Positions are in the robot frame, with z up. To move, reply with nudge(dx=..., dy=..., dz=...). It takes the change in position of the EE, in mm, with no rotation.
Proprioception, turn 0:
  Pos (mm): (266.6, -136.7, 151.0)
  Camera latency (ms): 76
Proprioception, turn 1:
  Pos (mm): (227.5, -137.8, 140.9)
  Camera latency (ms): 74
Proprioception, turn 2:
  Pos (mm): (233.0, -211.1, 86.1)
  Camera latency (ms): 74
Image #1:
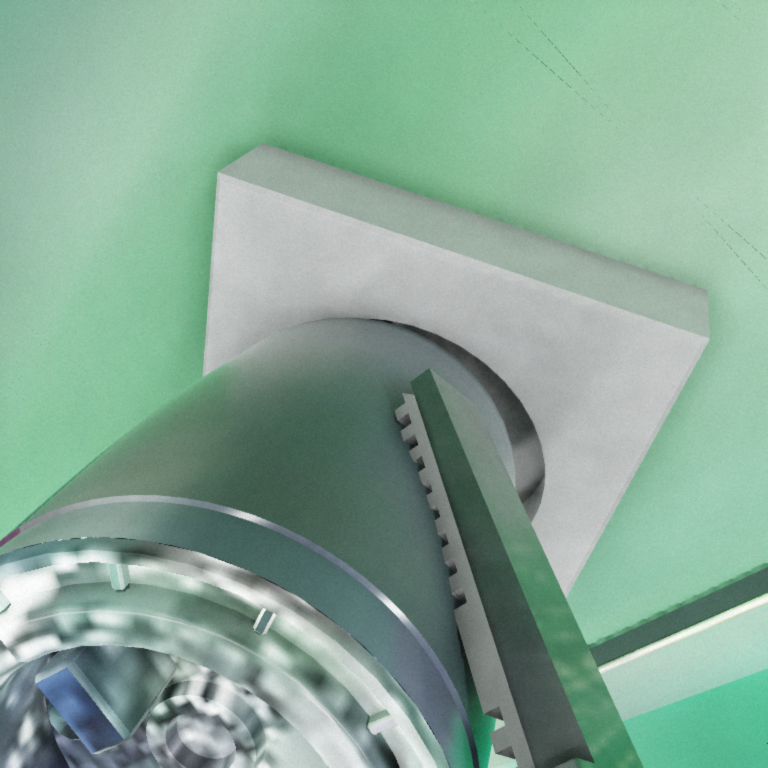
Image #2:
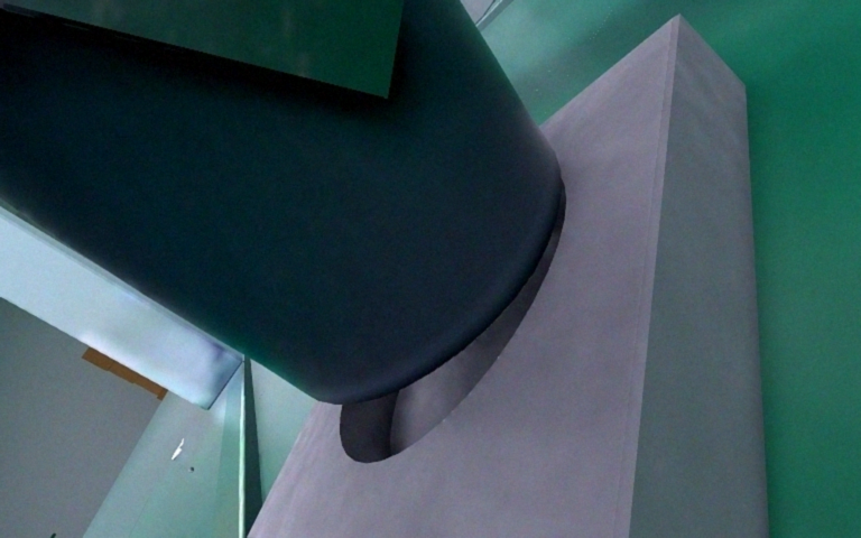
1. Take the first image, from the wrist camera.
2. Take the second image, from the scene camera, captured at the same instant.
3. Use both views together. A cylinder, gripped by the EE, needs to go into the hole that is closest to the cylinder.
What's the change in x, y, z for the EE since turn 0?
(-33.6, -74.4, -64.9)
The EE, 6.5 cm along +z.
nudge(dx=0.0, dy=0.0, dz=65.0)
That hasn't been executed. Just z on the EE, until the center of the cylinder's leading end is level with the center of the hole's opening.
nudge(dx=0.0, dy=0.0, dz=-9.7)
